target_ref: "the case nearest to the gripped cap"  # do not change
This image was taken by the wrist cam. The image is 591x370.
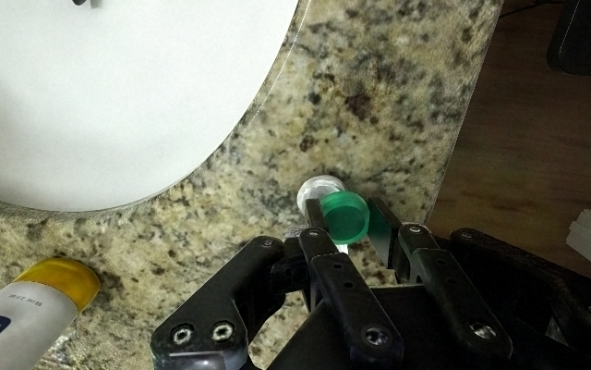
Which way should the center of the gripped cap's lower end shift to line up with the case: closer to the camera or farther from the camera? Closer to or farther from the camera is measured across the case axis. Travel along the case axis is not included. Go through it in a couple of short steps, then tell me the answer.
Leading end at (340, 214), case at (324, 204)
Gap along the axis ≈ 7.5 mm
Pushed straight on, it lands at (339, 208)
Its miss has a component of 5.7 px farther from the camera
Scale that way ≈ 1.53 px/mm
Offset = 5.7 / 1.53 = 3.7 mm
Answer: Closer

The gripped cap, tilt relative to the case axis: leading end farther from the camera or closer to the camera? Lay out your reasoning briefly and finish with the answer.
If it were straight, the gripped cap would be seen about 29° from end-on
It's seen about 37° from end-on
Its back end leans 37 - 29 = 8° farther from the camera, so its leading end points closer to the camera
Answer: Closer

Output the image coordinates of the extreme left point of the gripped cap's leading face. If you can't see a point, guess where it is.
(313, 219)

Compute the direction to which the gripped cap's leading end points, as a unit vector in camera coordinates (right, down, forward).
[-0.06, -0.50, 0.86]

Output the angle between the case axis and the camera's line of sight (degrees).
26°

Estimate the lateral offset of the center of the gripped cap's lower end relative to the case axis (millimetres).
9.0 mm
